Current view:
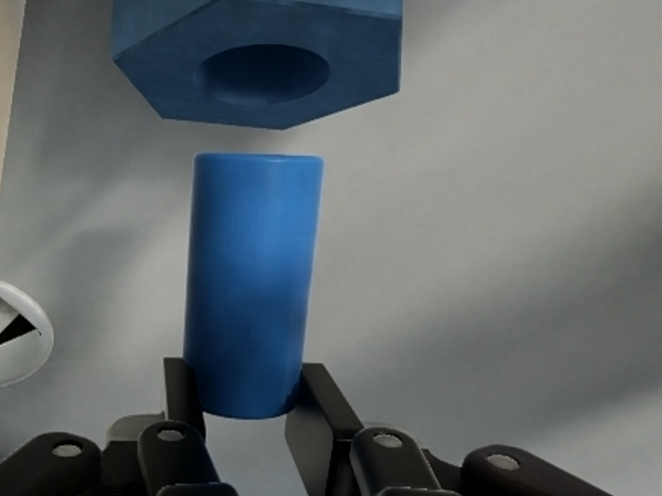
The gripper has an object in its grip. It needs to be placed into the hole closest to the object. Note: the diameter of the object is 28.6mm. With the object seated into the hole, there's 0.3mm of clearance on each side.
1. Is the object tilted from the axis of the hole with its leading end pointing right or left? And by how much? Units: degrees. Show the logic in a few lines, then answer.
Leading end at (258, 154)
50 mm back along its center line: (240, 370)
If it were straight, that would be at (251, 381)
The difference has a component of 11.4 px left
At about 4.39 px/mm, that's 11.4 / 4.39 = 2.6 mm
Its tail end leans asin(2.6 / 50) = 3° that way, so its leading end points right
Final answer: right, 3°
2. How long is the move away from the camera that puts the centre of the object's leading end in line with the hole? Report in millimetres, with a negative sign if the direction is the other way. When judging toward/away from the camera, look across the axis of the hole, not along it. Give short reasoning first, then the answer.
Leading end at (258, 154), hole at (260, 77)
Gap along the axis ≈ 15.9 mm
Pushed straight in, it lands at (260, 82)
Its miss has a component of 4.6 px farther from the camera
Scale that way ≈ 2.03 px/mm
Offset = 4.6 / 2.03 = 2.3 mm
Final answer: -2.3
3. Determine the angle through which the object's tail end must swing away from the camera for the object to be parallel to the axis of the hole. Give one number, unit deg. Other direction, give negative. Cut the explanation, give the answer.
-19
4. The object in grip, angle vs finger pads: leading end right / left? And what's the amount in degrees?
0°
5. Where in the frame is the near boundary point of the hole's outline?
(261, 44)
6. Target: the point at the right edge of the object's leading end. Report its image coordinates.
(325, 156)
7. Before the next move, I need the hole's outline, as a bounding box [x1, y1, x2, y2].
[193, 44, 330, 104]
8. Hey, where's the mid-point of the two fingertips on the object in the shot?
(236, 397)
